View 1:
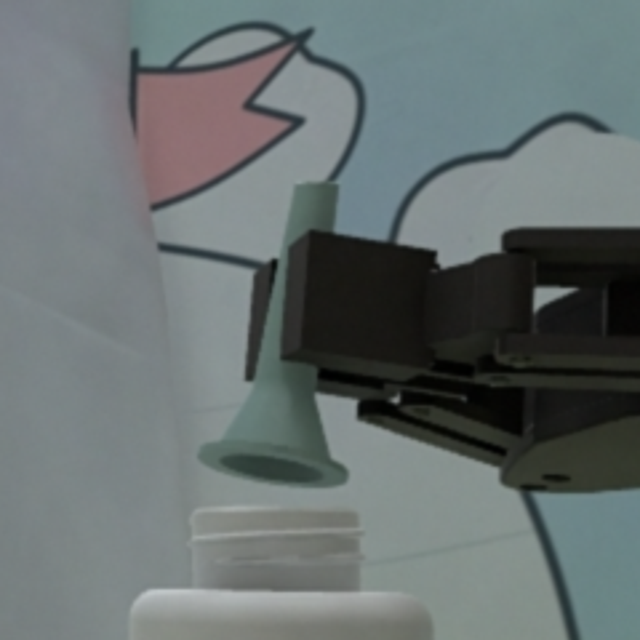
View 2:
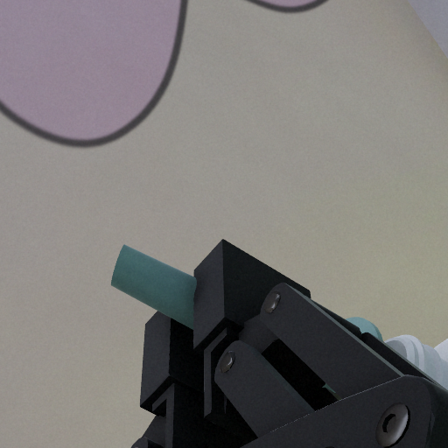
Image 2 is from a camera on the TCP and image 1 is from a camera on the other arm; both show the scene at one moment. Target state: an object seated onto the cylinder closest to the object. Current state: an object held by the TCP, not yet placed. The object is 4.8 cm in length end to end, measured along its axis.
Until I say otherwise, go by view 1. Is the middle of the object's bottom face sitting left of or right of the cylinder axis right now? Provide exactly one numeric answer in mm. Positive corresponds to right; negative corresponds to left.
-0.1
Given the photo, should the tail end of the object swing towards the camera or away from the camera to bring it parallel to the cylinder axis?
Towards
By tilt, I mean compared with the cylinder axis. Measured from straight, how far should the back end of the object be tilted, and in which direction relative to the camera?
8°, toward the camera
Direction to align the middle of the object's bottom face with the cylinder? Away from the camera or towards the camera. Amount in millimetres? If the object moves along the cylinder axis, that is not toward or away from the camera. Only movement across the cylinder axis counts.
0.2 mm away
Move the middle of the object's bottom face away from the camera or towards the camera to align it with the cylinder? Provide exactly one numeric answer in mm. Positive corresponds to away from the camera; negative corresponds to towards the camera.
0.2
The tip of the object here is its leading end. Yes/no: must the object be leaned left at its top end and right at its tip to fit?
yes
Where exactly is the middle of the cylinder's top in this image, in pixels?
[273, 508]
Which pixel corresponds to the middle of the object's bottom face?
[271, 468]
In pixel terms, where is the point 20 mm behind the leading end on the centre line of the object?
[291, 342]
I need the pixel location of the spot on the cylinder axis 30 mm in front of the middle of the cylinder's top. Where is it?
[265, 310]
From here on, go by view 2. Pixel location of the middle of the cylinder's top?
[369, 393]
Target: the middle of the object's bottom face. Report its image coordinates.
[341, 376]
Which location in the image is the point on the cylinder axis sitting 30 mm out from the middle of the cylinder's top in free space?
[226, 307]
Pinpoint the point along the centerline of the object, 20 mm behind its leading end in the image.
[251, 331]
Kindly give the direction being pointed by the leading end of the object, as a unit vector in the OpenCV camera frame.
[0.78, 0.45, 0.43]
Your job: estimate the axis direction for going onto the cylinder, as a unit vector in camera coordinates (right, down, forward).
[0.83, 0.52, 0.21]
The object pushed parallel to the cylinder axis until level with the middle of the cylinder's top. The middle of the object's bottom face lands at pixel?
[368, 393]
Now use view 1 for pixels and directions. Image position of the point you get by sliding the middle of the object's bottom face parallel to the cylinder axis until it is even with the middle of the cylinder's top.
[272, 508]
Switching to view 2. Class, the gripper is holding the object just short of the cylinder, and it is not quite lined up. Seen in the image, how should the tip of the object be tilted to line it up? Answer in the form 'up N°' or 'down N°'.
down 4°
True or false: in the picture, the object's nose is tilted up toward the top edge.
True
